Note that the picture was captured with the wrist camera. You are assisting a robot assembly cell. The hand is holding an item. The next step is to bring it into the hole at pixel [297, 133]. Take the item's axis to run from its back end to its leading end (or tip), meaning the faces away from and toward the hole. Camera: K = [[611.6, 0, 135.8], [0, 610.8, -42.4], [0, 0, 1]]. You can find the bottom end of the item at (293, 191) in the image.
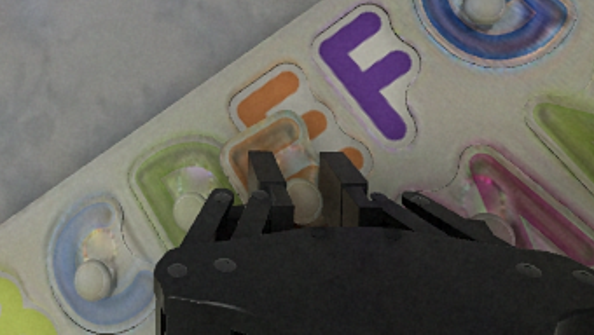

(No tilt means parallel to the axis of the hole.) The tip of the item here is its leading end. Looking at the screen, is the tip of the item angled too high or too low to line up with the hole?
Too low
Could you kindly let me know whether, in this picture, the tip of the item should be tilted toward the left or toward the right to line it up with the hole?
The tip should be tilted toward the right.
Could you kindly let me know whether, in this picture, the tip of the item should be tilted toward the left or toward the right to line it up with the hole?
The tip should be tilted toward the right.
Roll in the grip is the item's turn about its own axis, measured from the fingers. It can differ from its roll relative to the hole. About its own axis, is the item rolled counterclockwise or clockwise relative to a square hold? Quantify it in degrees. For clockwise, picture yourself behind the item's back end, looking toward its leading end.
counterclockwise, 31 degrees
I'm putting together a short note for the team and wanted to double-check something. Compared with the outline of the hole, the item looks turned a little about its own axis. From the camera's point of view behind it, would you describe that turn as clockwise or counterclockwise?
Clockwise
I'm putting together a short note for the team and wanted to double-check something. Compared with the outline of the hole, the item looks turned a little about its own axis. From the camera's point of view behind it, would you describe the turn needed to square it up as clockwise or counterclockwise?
Counterclockwise
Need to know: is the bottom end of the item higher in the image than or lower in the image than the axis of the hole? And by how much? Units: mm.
lower, 18.3 mm
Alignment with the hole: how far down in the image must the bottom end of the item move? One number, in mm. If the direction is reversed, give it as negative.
-18.3
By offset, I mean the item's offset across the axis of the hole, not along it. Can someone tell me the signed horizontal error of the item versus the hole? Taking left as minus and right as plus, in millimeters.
-2.2 mm
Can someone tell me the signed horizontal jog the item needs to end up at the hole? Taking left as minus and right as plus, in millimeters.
+2.2 mm
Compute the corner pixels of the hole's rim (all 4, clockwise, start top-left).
(219, 105), (288, 52), (382, 164), (305, 222)
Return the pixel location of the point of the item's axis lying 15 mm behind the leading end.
(304, 187)
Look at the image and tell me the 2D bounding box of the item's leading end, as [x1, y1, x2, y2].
[211, 102, 379, 292]
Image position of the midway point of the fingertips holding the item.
(295, 180)
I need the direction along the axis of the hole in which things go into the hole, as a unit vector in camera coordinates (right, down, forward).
[0.28, 0.33, 0.90]
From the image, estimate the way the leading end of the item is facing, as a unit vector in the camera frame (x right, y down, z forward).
[0.01, 0.42, 0.91]
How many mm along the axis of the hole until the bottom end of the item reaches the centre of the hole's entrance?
Can't tell exactly when looking along the axis: roughly 9 to 33 mm. A look from the side would settle it.
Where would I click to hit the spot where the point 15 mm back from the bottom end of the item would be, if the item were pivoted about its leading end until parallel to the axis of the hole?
(290, 192)
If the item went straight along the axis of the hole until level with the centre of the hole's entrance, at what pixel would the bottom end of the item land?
(295, 190)
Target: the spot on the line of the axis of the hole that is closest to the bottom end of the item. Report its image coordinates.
(295, 130)
